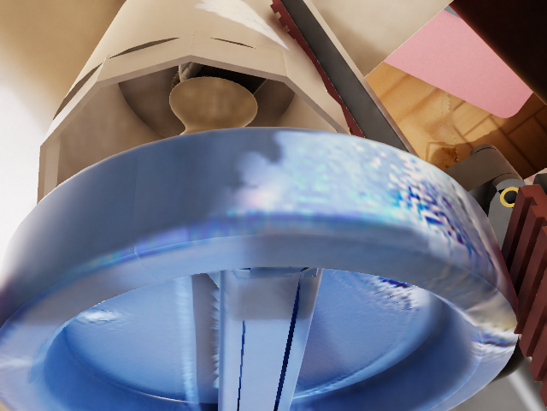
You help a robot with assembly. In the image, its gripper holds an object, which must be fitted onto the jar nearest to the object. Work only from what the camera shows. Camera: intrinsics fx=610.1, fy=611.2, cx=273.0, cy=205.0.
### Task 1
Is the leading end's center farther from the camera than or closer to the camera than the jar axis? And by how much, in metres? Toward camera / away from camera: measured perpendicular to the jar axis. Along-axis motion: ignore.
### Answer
Closer, 0.0064 m
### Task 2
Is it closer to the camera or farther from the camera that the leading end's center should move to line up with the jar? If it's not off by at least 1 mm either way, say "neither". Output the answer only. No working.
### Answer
Farther
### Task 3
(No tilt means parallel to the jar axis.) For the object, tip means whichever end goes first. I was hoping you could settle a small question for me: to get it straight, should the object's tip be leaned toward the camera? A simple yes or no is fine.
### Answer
No
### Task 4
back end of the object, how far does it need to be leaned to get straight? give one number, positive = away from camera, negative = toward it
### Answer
-17°
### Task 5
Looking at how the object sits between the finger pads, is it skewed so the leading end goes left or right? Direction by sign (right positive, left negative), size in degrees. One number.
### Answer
0
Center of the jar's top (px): (203, 213)
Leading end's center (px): (254, 293)
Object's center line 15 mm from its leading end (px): (259, 370)
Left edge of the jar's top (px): (34, 213)
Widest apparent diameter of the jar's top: 329 px
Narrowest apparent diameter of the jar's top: 267 px
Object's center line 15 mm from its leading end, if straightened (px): (258, 356)
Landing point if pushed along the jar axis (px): (249, 191)
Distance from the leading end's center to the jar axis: 0.0125 m
